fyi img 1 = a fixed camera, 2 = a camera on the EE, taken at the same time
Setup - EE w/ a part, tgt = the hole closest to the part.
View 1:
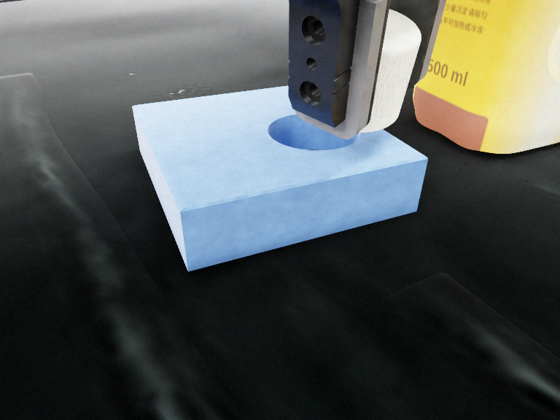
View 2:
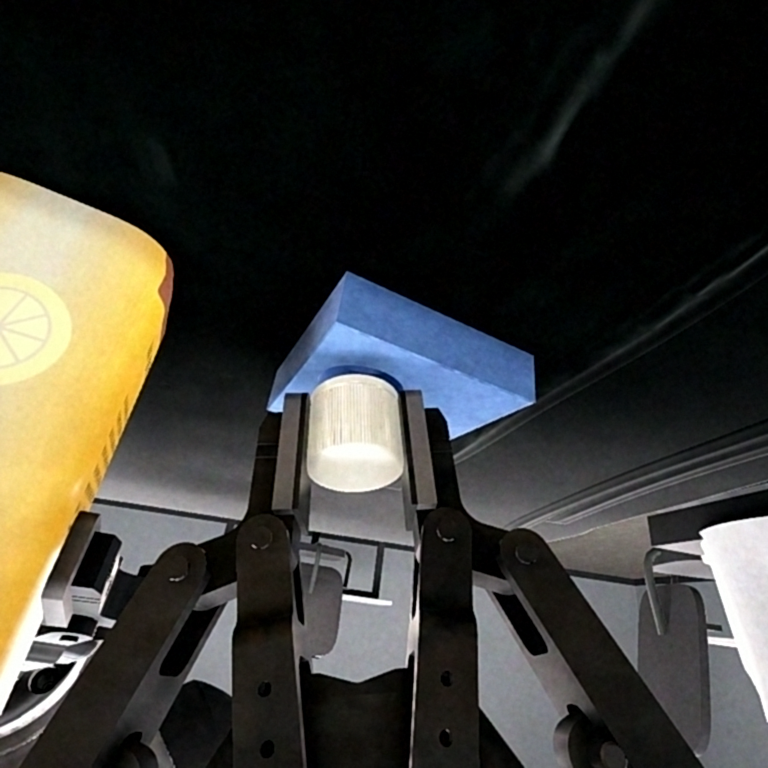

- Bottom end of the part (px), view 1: (353, 103)
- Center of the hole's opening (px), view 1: (313, 130)
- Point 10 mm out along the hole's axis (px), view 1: (315, 102)
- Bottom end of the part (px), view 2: (354, 402)
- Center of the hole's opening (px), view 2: (360, 387)
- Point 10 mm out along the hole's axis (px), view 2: (356, 411)
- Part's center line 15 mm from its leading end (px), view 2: (355, 441)
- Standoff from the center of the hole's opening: 13 mm
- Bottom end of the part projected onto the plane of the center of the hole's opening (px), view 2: (360, 368)
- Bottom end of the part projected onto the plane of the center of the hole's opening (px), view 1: (349, 142)
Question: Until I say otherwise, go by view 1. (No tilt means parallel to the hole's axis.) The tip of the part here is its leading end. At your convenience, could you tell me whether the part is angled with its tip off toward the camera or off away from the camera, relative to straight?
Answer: Away
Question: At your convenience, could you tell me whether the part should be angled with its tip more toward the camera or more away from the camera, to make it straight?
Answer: Toward
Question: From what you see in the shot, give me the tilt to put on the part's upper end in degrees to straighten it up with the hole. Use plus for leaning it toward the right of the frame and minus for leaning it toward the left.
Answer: -4°
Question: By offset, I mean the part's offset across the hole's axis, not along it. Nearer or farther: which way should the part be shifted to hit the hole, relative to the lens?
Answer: Farther
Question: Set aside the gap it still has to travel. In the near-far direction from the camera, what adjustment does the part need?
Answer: Move it farther from the camera.
